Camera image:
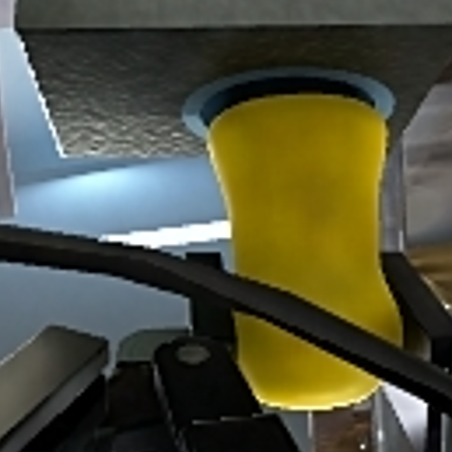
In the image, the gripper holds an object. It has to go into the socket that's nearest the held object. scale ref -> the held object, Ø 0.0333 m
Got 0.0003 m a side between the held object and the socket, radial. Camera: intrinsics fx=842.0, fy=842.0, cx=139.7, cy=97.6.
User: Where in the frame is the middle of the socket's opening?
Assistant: [285, 113]
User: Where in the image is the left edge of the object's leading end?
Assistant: [207, 126]
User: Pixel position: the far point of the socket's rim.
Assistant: [287, 144]
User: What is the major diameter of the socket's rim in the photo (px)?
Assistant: 175 px
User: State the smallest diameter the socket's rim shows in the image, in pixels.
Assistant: 68 px
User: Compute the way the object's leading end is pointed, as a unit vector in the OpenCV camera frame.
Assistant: [0.00, -0.94, 0.35]
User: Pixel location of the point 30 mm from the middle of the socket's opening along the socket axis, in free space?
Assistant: [295, 263]
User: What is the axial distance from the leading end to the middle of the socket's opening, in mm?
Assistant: 3.2 mm
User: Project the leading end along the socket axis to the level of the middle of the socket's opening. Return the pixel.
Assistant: [292, 105]
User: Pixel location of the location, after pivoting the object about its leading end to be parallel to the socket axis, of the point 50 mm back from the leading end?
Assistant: [312, 395]
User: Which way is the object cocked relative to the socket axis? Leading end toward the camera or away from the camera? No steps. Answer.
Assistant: toward
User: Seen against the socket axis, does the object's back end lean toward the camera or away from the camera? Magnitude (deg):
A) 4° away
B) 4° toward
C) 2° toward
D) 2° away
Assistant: A
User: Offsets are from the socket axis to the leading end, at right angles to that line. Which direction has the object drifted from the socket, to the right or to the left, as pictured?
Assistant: It has drifted to the right.
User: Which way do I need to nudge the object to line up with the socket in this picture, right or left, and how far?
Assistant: Left, 1.5 mm
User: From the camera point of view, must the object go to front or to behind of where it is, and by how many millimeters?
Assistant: To behind, 3.7 mm
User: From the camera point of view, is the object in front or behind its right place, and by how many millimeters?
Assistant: In front, 3.7 mm
